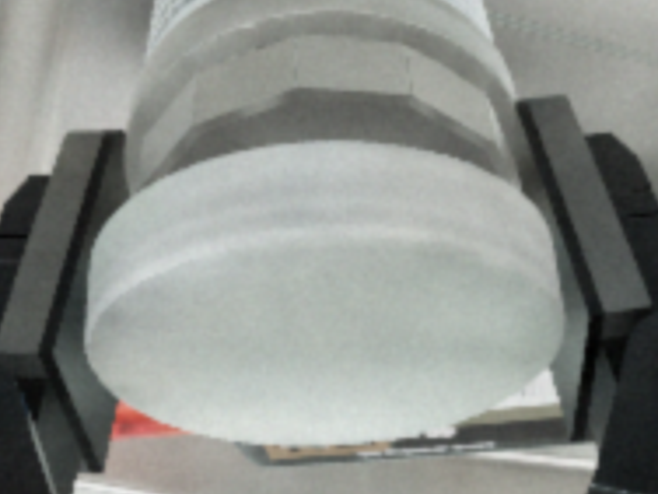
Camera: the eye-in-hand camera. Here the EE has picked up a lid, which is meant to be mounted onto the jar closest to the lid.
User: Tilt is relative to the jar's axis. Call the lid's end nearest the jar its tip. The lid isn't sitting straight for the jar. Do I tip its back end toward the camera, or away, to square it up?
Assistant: Toward
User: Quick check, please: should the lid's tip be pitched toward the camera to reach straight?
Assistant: No
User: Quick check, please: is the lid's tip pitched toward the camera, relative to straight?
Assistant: Yes
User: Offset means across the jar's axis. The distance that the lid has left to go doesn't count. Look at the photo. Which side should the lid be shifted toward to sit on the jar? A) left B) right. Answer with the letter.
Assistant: B
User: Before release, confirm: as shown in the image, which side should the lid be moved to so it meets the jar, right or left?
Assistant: Right
